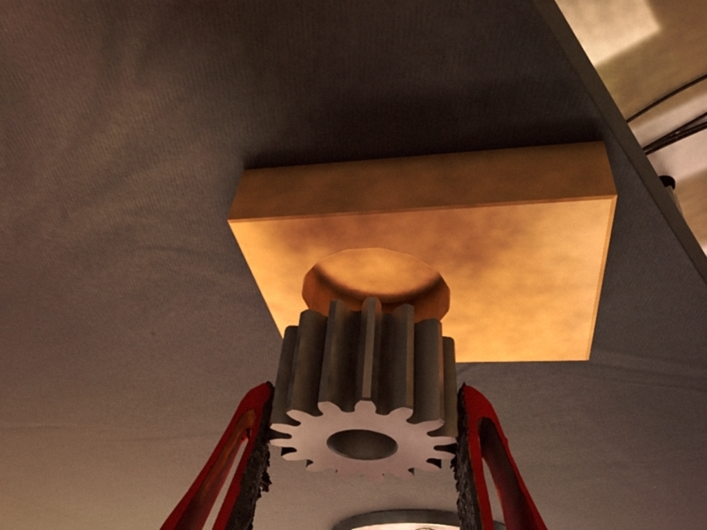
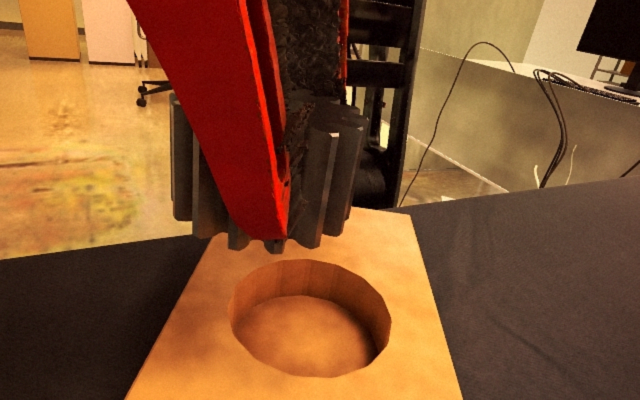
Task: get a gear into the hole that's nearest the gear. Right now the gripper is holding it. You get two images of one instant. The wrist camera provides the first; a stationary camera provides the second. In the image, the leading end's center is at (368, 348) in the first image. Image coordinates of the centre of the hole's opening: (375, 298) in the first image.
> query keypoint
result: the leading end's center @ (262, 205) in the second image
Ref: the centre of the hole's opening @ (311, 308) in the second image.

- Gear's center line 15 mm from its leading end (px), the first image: (364, 403)
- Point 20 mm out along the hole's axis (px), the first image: (370, 355)
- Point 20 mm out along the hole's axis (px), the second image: (321, 247)
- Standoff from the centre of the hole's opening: 27.9 mm
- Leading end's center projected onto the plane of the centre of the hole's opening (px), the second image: (256, 292)
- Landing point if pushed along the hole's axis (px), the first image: (376, 263)
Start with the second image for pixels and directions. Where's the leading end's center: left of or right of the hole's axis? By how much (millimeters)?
15.4 mm left
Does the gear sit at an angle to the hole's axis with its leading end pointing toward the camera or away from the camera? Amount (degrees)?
1° toward
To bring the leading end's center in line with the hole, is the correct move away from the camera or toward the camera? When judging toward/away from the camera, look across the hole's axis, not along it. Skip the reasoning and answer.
Toward
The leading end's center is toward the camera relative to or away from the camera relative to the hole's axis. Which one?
Away
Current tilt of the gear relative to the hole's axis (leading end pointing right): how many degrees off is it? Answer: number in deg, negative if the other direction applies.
-1
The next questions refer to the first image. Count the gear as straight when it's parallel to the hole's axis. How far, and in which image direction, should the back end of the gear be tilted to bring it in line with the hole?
2° to the left
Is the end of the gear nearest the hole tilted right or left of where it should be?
left
